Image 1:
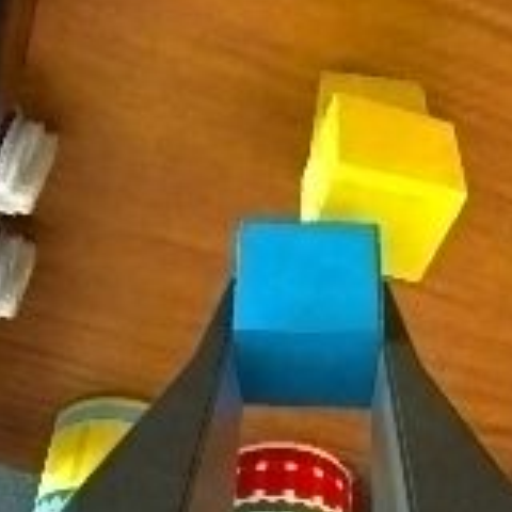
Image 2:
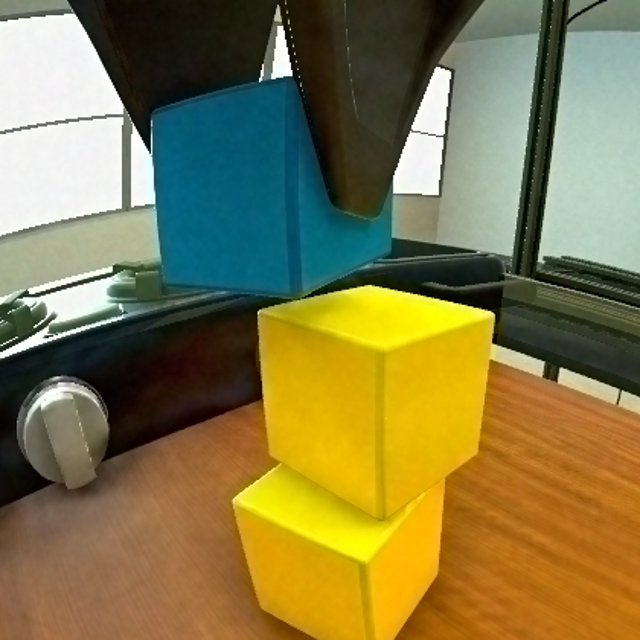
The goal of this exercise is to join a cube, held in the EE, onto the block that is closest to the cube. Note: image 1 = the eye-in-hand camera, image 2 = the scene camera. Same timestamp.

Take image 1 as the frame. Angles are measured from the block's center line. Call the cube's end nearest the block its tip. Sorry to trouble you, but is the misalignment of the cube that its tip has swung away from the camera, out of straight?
No

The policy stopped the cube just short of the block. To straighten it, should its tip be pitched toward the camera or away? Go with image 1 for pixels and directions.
Its tip should be pitched away from the camera.

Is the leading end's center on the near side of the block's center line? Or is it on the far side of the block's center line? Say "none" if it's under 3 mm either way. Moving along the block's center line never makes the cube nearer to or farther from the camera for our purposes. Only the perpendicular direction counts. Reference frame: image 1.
Far side

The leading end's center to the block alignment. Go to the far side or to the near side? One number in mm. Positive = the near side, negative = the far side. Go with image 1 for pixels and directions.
4.9

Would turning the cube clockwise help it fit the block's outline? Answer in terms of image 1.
Yes.

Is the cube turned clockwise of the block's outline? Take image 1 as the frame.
No.
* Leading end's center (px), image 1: (309, 262)
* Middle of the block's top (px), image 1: (381, 226)
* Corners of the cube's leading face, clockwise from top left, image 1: (240, 217), (379, 221), (370, 303), (246, 299)
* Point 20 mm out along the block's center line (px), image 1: (384, 290)
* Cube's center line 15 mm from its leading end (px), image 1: (307, 316)
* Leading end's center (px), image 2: (279, 267)
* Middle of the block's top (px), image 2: (375, 307)
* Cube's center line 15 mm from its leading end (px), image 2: (274, 180)
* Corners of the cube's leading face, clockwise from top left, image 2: (161, 288), (267, 246), (393, 255), (298, 301)
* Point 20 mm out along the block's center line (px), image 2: (381, 188)
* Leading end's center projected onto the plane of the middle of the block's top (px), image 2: (280, 305)
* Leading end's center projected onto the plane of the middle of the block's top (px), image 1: (309, 242)

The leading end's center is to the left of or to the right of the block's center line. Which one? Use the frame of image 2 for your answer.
Left

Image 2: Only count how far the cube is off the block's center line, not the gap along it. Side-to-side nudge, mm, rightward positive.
16.5 mm
